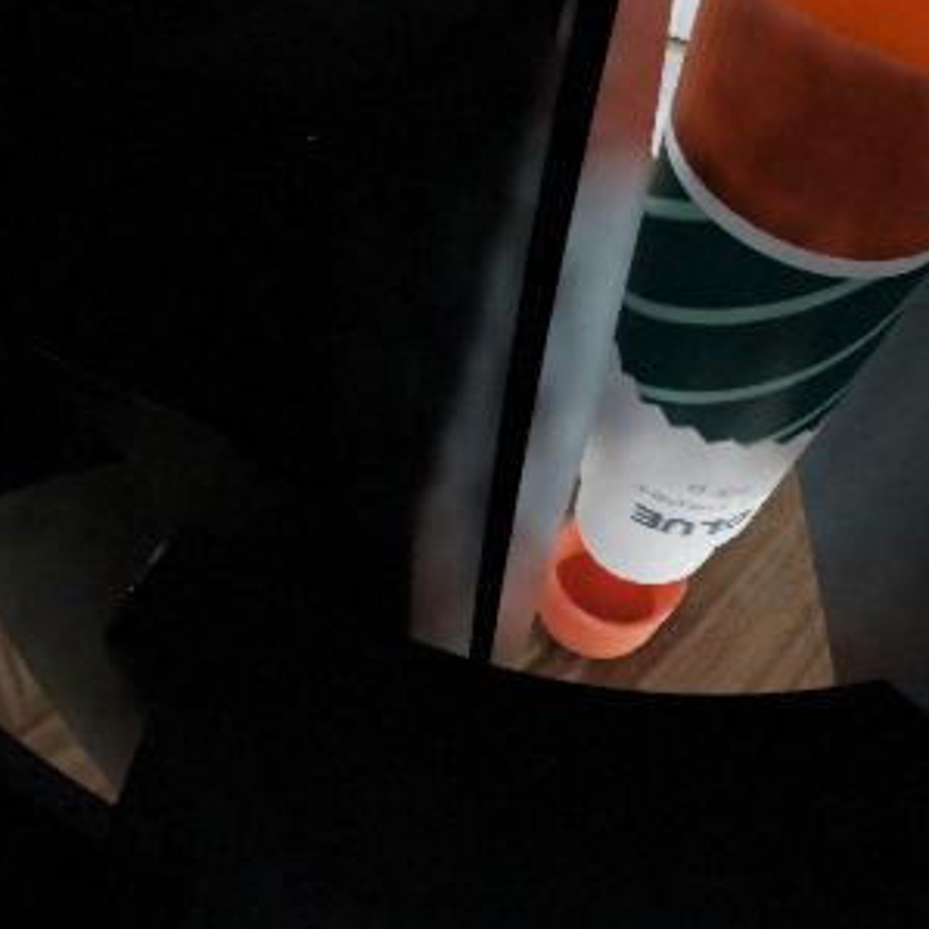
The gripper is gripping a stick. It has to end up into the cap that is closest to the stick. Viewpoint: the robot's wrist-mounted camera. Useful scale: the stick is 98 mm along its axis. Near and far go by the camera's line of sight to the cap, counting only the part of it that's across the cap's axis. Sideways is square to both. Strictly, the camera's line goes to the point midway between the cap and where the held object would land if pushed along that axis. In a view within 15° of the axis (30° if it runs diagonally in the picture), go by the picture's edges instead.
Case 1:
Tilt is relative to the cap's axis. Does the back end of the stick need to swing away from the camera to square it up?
Yes
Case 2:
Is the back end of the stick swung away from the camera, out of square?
No
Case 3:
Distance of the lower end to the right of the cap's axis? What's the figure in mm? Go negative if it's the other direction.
0
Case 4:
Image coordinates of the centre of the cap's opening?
[619, 564]
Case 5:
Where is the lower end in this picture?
[647, 516]
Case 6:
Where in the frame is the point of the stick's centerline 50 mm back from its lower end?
[728, 350]
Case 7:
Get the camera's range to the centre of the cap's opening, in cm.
15.3 cm
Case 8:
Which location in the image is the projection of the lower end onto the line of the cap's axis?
[645, 515]
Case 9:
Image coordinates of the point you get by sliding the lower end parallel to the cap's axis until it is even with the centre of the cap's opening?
[621, 564]
